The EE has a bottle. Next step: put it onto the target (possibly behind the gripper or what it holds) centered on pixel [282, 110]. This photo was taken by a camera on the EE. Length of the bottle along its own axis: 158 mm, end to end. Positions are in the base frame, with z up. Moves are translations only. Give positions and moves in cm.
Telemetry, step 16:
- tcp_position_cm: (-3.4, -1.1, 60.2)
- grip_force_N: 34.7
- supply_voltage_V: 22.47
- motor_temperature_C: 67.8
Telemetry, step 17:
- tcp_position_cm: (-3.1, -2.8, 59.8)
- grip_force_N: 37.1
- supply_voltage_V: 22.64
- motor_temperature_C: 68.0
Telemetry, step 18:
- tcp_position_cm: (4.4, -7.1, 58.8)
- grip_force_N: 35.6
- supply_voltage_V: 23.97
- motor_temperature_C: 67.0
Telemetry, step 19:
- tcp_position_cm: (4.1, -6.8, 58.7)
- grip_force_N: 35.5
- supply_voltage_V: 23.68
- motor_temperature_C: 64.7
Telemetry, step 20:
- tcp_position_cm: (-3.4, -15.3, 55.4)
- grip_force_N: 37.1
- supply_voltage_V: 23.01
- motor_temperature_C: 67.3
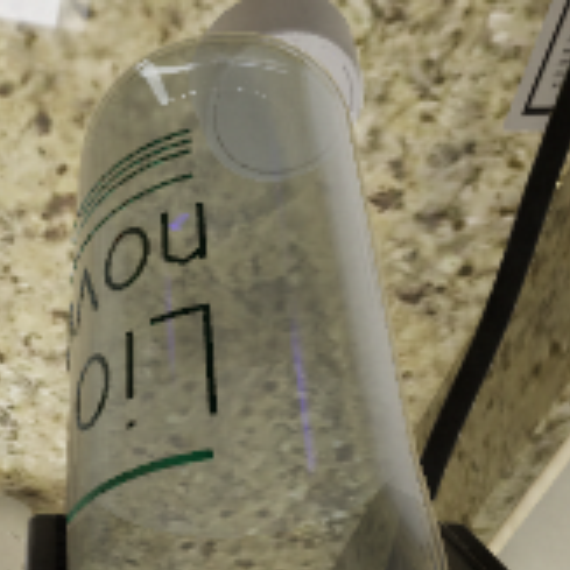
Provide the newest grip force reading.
37.1 N
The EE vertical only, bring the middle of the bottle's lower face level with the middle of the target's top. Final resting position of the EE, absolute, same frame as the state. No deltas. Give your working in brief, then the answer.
Now at (-3.4, -15.3, 55.4)
Move by (0.0, 0.0, -0.7)
x: -3.4 + 0.0 = -3.4
y: -15.3 + 0.0 = -15.3
z: 55.4 - 0.7 = 54.7
Answer: (-3.4, -15.3, 54.7)
